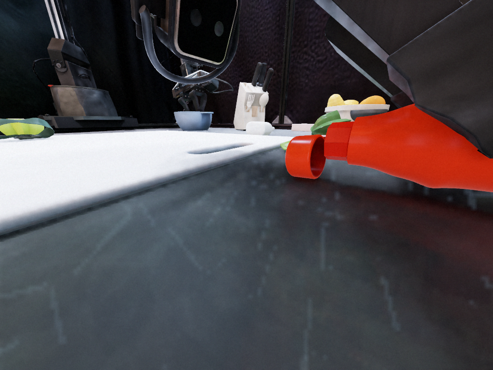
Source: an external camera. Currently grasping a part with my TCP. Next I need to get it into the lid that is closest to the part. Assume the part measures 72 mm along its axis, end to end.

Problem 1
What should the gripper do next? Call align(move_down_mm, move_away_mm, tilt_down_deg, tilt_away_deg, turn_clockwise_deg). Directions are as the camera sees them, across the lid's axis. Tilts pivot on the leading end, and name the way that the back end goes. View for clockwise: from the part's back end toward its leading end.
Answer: align(7.0, -3.0, -3, -4, 0)
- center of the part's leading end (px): (329, 141)
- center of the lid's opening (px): (318, 157)
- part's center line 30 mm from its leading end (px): (428, 142)
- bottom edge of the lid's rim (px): (317, 176)
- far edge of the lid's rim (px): (325, 156)
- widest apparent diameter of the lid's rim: 38 px
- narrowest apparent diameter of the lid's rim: 15 px
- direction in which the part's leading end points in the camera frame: [-0.74, -0.19, 0.64]
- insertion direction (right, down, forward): [-0.70, -0.15, 0.70]
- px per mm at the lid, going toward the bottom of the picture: 2.2
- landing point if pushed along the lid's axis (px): (322, 141)
